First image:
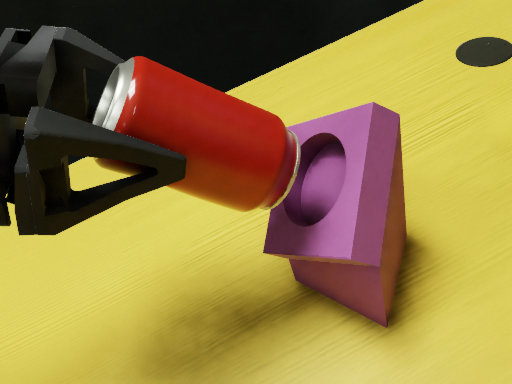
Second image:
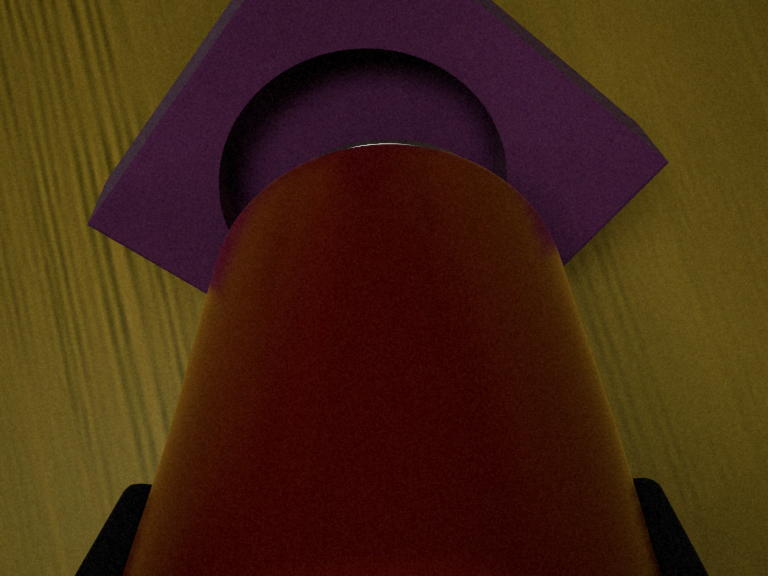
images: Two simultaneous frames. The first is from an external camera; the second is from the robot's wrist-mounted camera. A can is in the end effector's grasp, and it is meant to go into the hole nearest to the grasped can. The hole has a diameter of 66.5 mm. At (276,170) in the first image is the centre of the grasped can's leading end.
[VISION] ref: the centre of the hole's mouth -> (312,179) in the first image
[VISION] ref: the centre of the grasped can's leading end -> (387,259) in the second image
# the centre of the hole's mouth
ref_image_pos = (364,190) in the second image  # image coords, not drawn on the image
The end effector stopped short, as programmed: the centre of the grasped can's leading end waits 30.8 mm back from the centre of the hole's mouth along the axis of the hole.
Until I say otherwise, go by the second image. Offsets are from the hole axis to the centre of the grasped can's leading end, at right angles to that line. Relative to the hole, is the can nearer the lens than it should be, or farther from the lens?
Farther

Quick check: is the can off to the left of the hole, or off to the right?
It's off to the right.

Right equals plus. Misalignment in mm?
3.0 mm
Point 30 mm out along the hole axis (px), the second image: (371,256)
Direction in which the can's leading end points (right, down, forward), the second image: [0.00, -0.54, 0.84]
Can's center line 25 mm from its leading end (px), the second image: (387,331)
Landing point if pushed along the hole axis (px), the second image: (377,191)
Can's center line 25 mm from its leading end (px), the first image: (243,157)

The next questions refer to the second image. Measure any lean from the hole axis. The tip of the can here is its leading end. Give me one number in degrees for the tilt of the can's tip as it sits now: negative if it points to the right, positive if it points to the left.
-4.0°
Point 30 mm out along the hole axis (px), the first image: (276,167)
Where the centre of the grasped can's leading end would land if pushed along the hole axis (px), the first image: (313,182)

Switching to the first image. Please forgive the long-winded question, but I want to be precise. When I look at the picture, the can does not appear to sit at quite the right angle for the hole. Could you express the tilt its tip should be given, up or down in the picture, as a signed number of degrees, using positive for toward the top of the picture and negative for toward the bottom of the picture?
+1.9°

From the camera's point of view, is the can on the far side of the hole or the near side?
The near side

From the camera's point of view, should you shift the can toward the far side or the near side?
The far side
